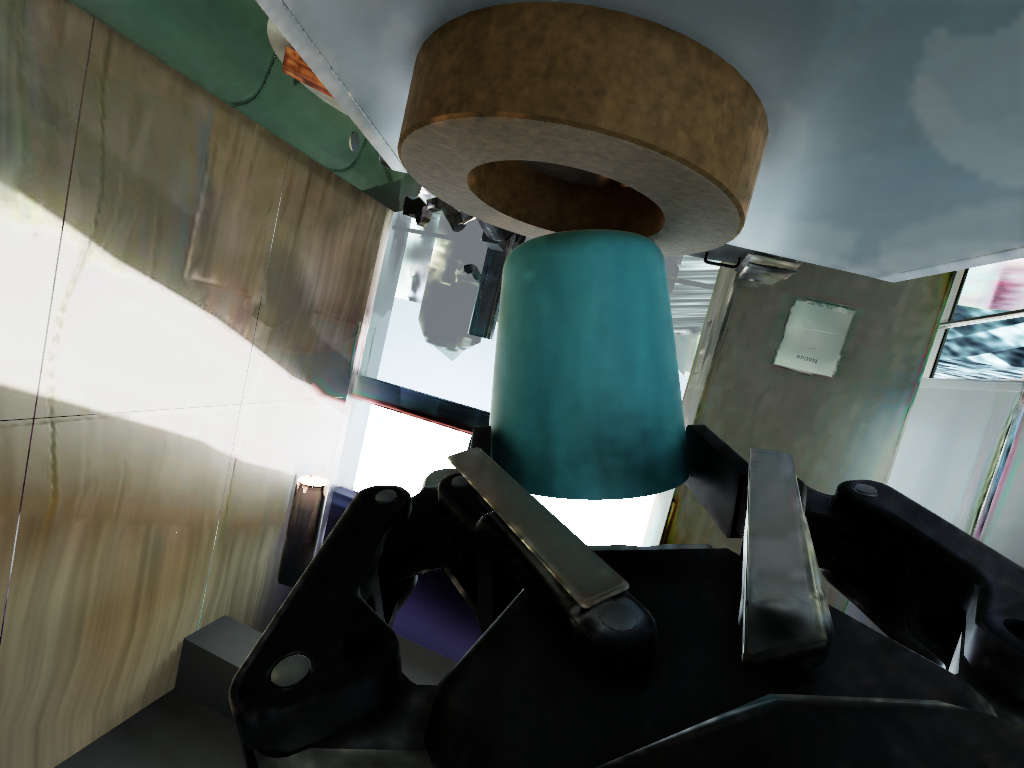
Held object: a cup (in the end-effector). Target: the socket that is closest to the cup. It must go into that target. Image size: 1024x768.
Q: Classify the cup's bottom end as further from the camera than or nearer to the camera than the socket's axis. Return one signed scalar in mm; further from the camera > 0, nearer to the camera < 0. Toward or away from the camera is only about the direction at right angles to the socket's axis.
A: 14

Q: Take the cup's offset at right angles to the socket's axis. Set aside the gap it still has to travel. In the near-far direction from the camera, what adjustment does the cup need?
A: Move it nearer the camera.

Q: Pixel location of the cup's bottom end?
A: (581, 242)

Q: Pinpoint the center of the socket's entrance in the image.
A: (564, 207)

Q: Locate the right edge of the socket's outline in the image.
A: (662, 229)

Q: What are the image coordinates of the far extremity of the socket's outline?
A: (560, 233)

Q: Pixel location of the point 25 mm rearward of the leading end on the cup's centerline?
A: (582, 311)

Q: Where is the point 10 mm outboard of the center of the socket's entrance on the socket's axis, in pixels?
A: (556, 236)

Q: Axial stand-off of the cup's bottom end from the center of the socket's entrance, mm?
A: 7 mm

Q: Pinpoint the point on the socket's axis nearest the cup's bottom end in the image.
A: (559, 226)

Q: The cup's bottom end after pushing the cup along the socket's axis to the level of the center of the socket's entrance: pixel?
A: (585, 224)
